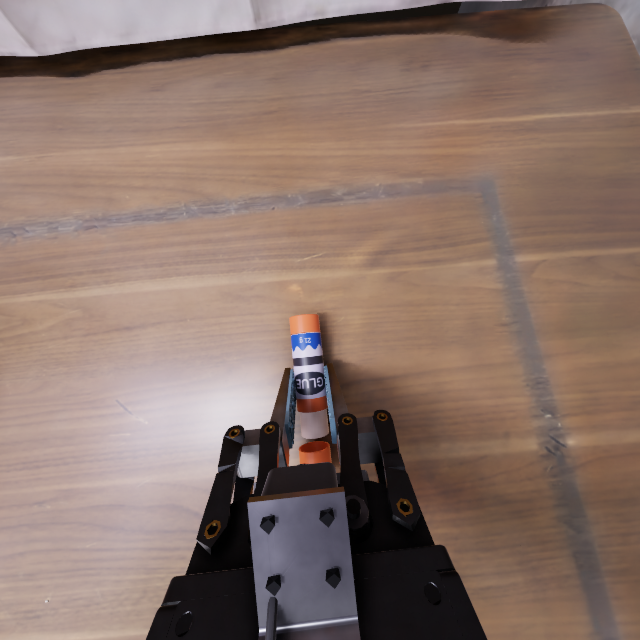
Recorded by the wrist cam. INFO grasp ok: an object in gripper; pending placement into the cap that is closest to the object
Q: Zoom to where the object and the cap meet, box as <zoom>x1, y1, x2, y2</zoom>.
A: <zoom>270, 360, 410, 500</zoom>
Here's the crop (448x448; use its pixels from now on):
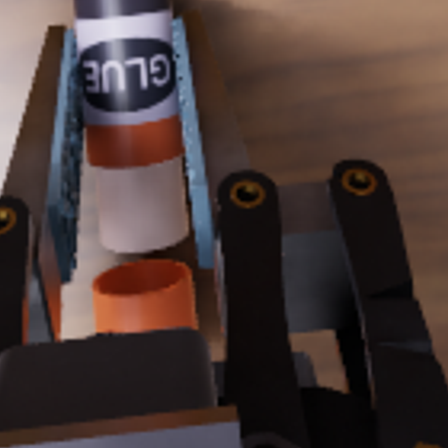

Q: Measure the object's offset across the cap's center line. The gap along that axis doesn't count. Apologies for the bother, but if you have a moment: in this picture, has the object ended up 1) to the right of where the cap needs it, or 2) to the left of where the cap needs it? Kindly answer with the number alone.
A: 1

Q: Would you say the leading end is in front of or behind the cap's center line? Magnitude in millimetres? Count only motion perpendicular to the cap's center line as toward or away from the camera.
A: Unclear from this view: probably between 11 mm in front and 0 mm. A closer look or another angle would help.

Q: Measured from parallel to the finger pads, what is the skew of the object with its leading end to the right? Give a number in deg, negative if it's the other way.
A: 0

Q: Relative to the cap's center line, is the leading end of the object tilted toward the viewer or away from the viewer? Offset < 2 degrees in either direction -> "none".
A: Away

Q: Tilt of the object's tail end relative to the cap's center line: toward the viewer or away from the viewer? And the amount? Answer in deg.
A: 3 degrees toward
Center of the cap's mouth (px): (141, 276)
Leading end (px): (145, 235)
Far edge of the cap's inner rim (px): (140, 262)
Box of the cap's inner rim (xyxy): [96, 261, 185, 294]
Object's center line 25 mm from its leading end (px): (135, 135)
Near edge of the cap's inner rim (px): (142, 293)
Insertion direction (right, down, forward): [0.11, 0.98, -0.19]
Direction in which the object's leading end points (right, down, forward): [0.10, 0.99, -0.13]
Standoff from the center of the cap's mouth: 10 mm
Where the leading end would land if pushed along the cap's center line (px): (149, 278)
